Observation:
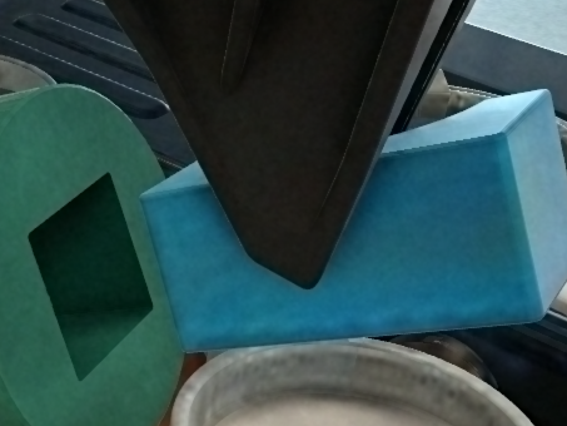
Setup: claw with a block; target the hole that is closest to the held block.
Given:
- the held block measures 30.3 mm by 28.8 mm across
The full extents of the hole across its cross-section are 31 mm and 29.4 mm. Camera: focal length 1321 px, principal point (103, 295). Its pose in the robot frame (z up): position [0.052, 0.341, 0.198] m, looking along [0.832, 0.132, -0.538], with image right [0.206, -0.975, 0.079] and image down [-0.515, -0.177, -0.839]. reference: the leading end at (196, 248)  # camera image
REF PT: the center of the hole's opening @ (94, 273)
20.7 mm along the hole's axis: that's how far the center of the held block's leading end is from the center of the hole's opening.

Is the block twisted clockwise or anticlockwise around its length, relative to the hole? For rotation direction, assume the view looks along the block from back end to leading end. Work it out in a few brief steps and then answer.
Across its leading end, its midline runs from (175, 172) to (216, 323)
Matched to the hole, that would run from (171, 174) to (219, 320)
So it's rolled about 5° clockwise
Answer: Clockwise
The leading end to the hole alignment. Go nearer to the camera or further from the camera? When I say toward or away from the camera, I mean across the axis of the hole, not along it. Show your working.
Leading end at (196, 248), hole at (94, 273)
Gap along the axis ≈ 20.7 mm
Pushed straight in, it lands at (100, 260)
Its miss has a component of 7.2 px further from the camera
Scale that way ≈ 2.95 px/mm
Offset = 7.2 / 2.95 = 2.4 mm
Answer: Nearer
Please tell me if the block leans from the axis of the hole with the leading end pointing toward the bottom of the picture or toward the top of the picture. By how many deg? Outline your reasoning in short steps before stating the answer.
Leading end at (196, 248)
50 mm back along its center line: (468, 210)
If it were straight, that would be at (470, 215)
The difference has a component of 4.9 px toward the top of the picture
At about 6.33 px/mm, that's 4.9 / 6.33 = 0.8 mm
Its back end leans asin(0.8 / 50) = 1° that way, so its leading end points toward the bottom of the picture
Answer: Down, 1°
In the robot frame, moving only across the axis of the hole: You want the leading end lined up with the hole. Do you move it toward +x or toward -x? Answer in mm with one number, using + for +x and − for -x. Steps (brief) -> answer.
Move toward the bottom of the picture ≈ 2.4 mm, along [-0.47, -0.29, -0.84]
Move further from the camera ≈ -2.4 mm, along [0.85, -0.41, -0.34]
x: 2.4 × -0.47 + -2.4 × 0.85 = -3.2 mm
Answer: -3.2
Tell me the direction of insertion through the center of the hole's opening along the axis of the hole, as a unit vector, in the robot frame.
[0.24, 0.87, -0.43]
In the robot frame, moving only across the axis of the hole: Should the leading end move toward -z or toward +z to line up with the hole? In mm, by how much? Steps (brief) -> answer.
Move toward the bottom of the picture ≈ 2.4 mm, along [-0.47, -0.29, -0.84]
Move further from the camera ≈ -2.4 mm, along [0.85, -0.41, -0.34]
z: 2.4 × -0.84 + -2.4 × -0.34 = -1.2 mm
Answer: -z, 1.2 mm
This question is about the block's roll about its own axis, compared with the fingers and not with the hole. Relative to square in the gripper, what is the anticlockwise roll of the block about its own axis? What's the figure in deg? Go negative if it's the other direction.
-11
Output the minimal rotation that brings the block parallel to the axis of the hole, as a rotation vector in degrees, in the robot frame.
[1, 0, 0]
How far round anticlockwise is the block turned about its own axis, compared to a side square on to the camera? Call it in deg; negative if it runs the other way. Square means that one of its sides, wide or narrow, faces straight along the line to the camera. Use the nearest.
15
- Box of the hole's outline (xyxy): [26, 170, 154, 383]
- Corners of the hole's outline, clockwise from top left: (26, 234), (109, 170), (154, 308), (79, 383)
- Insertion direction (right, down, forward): [-0.83, 0.09, 0.55]
